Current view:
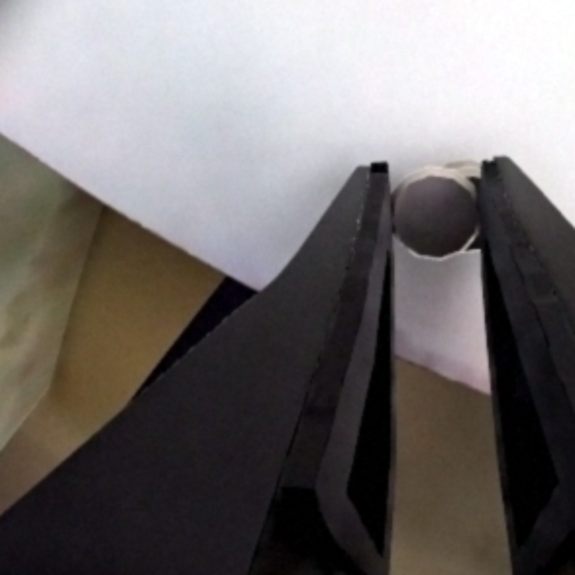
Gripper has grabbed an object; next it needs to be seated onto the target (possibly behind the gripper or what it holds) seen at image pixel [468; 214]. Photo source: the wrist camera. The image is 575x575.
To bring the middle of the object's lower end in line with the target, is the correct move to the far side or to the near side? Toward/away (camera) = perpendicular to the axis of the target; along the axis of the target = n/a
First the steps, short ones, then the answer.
Leading end at [435, 210], target at [468, 214]
Gap along the axis ≈ 3.0 mm
Pushed straight on, it lands at [434, 205]
Its miss has a component of 13.0 px to the near side
Scale that way ≈ 5.27 px/mm
Offset = 13.0 / 5.27 = 2.5 mm
Answer: far side
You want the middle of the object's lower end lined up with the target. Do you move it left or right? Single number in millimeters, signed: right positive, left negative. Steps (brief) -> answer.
Leading end at [435, 210], target at [468, 214]
Gap along the axis ≈ 3.0 mm
Pushed straight on, it lands at [434, 205]
Its miss has a component of 32.7 px left
Scale that way ≈ 5.56 px/mm
Offset = 32.7 / 5.56 = 5.9 mm
Answer: 5.9
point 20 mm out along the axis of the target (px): [477, 255]
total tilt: 4°
